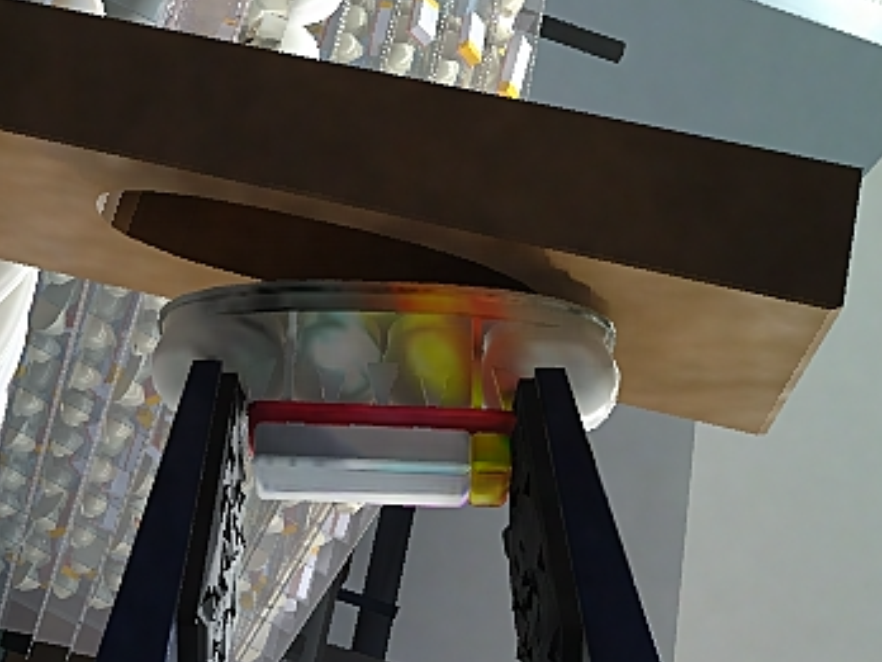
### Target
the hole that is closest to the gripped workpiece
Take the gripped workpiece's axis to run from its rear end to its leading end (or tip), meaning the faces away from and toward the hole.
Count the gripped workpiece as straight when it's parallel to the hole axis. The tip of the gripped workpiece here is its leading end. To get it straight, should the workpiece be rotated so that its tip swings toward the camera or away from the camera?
Toward the camera

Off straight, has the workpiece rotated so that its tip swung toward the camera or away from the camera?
Away from the camera

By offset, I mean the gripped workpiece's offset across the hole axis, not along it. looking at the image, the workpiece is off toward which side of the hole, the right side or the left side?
the right side

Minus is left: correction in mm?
-11.6 mm

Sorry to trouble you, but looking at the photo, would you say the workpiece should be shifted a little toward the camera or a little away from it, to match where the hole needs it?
away

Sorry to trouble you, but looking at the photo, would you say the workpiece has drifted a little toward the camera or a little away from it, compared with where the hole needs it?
toward

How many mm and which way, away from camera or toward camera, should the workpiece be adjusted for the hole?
4.0 mm away from the camera.

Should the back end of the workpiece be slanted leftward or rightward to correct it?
It should be slanted leftward.
